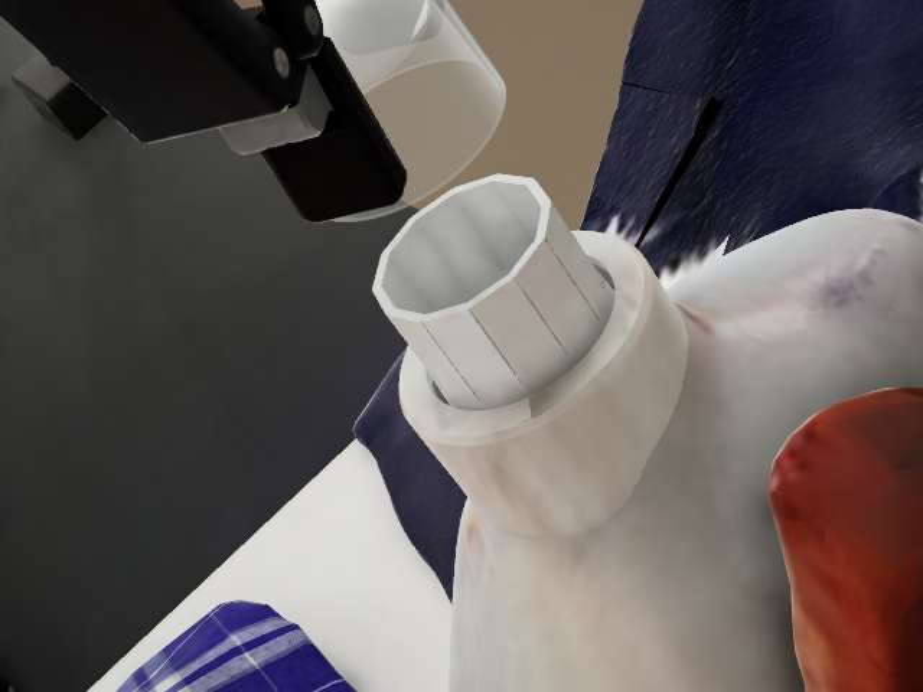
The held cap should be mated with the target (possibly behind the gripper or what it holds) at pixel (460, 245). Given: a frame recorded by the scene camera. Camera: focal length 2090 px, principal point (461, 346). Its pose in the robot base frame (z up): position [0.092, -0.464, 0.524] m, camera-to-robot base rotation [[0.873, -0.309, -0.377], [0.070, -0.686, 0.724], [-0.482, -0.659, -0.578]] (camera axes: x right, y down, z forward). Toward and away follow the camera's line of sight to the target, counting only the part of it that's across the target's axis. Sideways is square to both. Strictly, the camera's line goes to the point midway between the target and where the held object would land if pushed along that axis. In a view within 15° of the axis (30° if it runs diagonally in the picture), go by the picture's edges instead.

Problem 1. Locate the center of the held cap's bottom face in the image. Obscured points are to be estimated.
(400, 138)
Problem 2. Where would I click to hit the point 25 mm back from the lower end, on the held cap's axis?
(338, 44)
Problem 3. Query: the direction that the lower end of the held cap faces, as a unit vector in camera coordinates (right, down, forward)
[0.45, 0.65, 0.61]
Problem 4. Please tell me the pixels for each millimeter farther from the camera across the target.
2.8
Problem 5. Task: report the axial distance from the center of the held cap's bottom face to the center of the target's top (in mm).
19 mm
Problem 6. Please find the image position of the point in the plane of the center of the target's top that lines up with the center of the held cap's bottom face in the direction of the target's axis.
(449, 207)
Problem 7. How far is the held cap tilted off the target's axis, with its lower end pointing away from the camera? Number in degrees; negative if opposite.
2
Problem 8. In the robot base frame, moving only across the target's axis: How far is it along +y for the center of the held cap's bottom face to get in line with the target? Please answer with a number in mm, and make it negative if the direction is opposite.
-14
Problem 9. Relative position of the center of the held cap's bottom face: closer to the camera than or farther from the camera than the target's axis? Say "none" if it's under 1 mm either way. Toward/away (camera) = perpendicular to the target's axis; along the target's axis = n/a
farther
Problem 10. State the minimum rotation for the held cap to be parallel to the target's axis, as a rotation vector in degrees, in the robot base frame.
[-2, -2, 0]
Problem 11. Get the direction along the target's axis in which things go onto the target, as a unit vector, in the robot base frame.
[0.00, 0.00, -1.00]
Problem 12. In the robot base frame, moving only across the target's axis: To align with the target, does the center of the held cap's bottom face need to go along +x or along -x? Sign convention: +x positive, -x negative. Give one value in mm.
4
